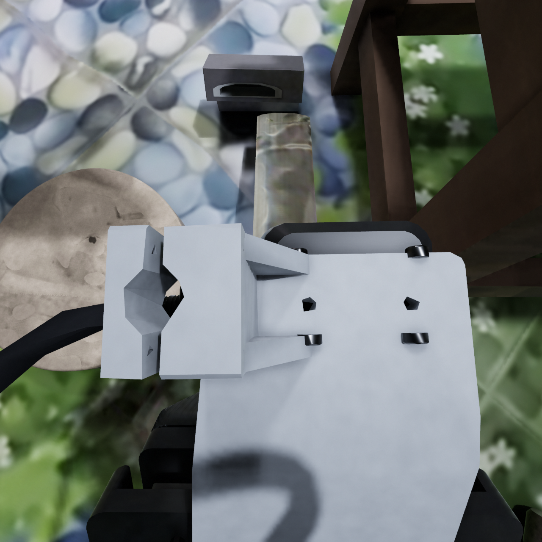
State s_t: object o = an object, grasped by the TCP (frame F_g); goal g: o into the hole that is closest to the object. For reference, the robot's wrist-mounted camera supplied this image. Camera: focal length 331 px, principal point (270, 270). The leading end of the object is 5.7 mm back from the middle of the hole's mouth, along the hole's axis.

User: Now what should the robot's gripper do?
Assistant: Swing the object's rear end 13° toward the camera, pivoting on its leading end. Shift the object 32.7 mm left and 17.3 mm toward the camera. Then push it straight in.
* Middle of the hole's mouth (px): (247, 90)
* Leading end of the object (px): (283, 117)
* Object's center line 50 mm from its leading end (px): (284, 158)
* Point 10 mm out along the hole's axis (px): (246, 94)
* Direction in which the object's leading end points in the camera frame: [0.01, -0.88, 0.48]
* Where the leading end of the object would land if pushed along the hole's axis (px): (283, 114)
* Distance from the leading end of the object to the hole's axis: 37.0 mm
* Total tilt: 13°
